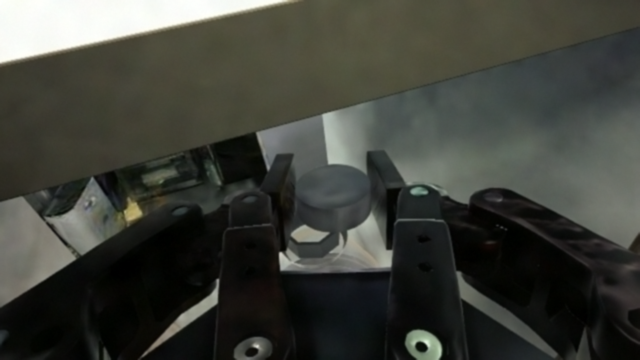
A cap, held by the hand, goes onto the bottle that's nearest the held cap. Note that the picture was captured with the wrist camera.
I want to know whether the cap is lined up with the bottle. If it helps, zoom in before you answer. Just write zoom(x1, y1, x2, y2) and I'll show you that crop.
zoom(250, 110, 440, 300)
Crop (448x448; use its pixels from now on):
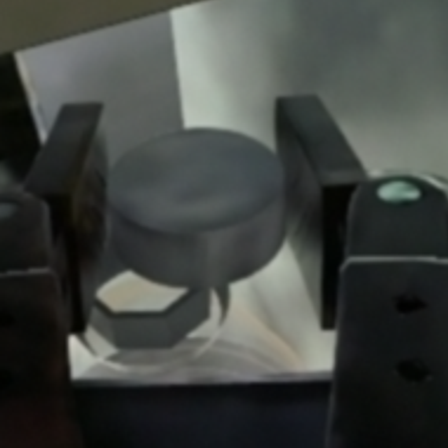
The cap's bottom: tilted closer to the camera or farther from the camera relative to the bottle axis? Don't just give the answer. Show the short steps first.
If it were straight, the cap would be seen about 45° from end-on
It's seen about 51° from end-on
Its tail end leans 51 - 45 = 6° farther from the camera, so its bottom points closer to the camera
Final answer: closer
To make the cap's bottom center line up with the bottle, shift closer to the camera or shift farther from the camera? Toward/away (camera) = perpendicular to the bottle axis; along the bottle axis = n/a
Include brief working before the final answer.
Bottom at (198, 231), bottle at (142, 266)
Gap along the axis ≈ 3.5 mm
Pushed straight on, it lands at (200, 246)
Its miss has a component of 11.5 px farther from the camera
Scale that way ≈ 4.53 px/mm
Offset = 11.5 / 4.53 = 2.5 mm
Final answer: closer
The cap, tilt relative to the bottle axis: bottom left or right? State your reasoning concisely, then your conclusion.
Bottom at (198, 231)
10 mm back along its center line: (194, 180)
If it were straight, that would be at (193, 185)
The difference has a component of 2.4 px right
At about 6.5 px/mm, that's 2.4 / 6.5 = 0.4 mm
Its tail end leans asin(0.4 / 10) = 2° that way, so its bottom points left
Final answer: left
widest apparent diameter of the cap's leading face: 173 px
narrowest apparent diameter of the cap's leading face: 109 px
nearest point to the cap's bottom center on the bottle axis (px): (139, 251)
